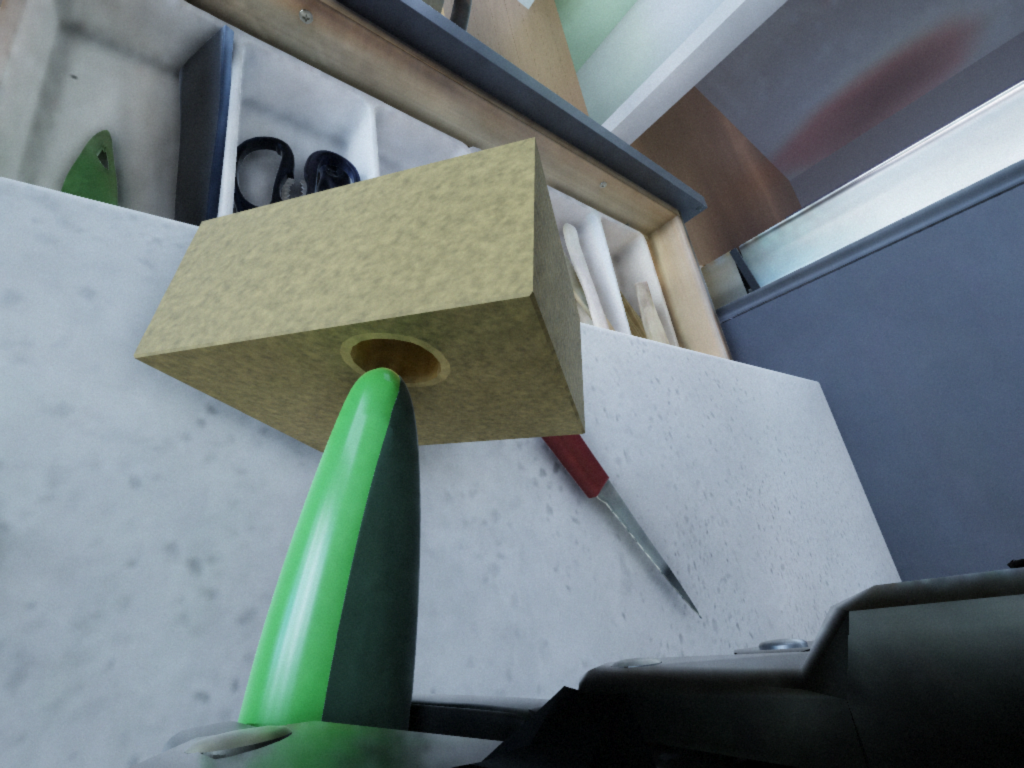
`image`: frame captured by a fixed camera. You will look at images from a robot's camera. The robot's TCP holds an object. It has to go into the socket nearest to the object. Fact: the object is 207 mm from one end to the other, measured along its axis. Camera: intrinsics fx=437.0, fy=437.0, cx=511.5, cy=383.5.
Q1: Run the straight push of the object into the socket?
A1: Not yet. Move the object 1.9 mm to the right. Then guide it straight in.
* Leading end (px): (384,370)
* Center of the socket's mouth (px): (396,362)
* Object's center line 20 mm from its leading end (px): (367,481)
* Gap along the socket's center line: 1.8 mm
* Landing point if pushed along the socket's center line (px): (386,361)
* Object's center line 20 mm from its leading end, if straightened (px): (363,480)
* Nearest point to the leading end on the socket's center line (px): (395,371)
